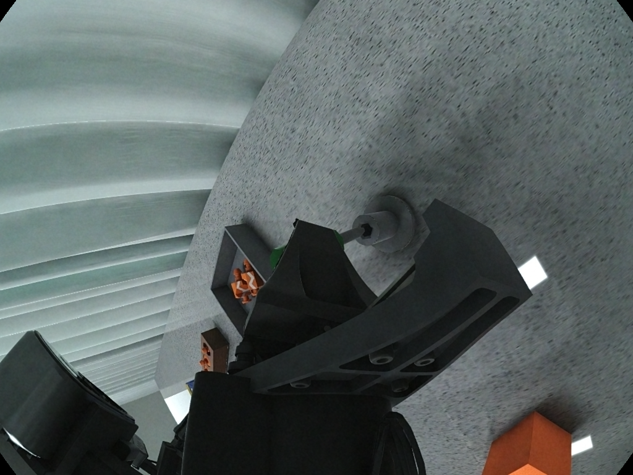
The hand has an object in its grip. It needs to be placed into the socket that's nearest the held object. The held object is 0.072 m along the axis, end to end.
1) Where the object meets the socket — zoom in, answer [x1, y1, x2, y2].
[320, 180, 420, 280]
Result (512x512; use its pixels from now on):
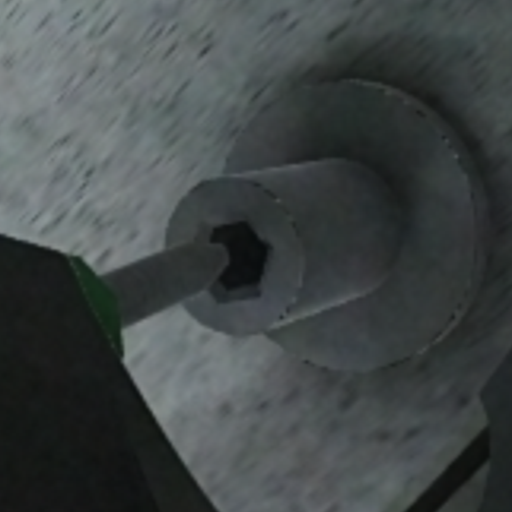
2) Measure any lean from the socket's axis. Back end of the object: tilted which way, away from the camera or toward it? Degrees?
Away from the camera, 4.1°
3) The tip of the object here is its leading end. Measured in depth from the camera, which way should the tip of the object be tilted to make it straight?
Away from the camera
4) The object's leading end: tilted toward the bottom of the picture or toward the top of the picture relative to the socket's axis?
Up
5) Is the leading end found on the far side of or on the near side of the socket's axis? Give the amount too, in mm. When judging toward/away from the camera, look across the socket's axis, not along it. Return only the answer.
Near side, 1.9 mm
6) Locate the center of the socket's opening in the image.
[231, 257]
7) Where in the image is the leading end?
[220, 255]
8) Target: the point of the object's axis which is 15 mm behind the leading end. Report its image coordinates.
[154, 284]
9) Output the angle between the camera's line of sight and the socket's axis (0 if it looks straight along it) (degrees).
31.4°
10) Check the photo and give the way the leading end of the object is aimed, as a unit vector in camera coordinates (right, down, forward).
[0.68, -0.26, 0.69]
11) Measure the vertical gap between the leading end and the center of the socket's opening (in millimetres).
5.5 mm
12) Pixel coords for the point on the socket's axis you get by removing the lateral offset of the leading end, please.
[210, 262]
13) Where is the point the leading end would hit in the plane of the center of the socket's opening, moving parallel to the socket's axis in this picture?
[241, 249]
